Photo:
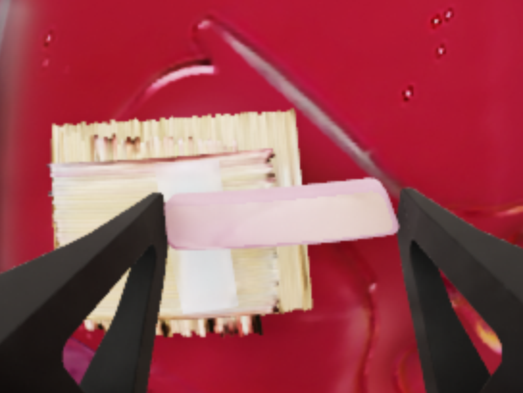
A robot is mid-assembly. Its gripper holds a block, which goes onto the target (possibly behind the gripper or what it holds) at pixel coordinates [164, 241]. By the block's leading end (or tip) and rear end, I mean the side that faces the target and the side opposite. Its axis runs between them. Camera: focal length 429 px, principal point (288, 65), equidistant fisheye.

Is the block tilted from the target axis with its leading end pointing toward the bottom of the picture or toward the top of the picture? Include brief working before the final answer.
Leading end at (280, 211)
10 mm back along its center line: (279, 223)
If it were straight, that would be at (285, 217)
The difference has a component of 6.3 px toward the bottom of the picture
At about 3.7 px/mm, that's 6.3 / 3.7 = 1.7 mm
Its rear end leans asin(1.7 / 10) = 10° that way, so its leading end points toward the top of the picture
Final answer: Up
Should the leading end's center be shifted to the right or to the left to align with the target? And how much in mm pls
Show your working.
Leading end at (280, 211), target at (164, 241)
Gap along the axis ≈ 7.9 mm
Pushed straight on, it lands at (277, 207)
Its miss has a component of 114.4 px to the right
Scale that way ≈ 3.34 px/mm
Offset = 114.4 / 3.34 = 34.3 mm
Final answer: Left, 34.3 mm
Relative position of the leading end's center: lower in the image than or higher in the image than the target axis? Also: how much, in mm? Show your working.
Leading end at (280, 211), target at (164, 241)
Gap along the axis ≈ 7.9 mm
Pushed straight on, it lands at (277, 207)
Its miss has a component of 35.9 px toward the top of the picture
Scale that way ≈ 3.22 px/mm
Offset = 35.9 / 3.22 = 11.1 mm
Final answer: Higher, 11.1 mm
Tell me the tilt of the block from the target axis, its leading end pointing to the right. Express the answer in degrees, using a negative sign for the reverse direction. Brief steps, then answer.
Leading end at (280, 211)
10 mm back along its center line: (279, 223)
If it were straight, that would be at (285, 217)
The difference has a component of 5.9 px to the left
At about 3.8 px/mm, that's 5.9 / 3.8 = 1.6 mm
Its rear end leans asin(1.6 / 10) = 9° that way, so its leading end points to the right
Final answer: 9
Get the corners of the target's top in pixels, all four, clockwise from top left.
(45, 157), (274, 146), (289, 312), (66, 320)
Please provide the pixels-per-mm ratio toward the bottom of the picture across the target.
3.2
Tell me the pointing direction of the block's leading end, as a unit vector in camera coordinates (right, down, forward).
[0.01, 0.01, 1.00]
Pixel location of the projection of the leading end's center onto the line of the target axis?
(160, 248)
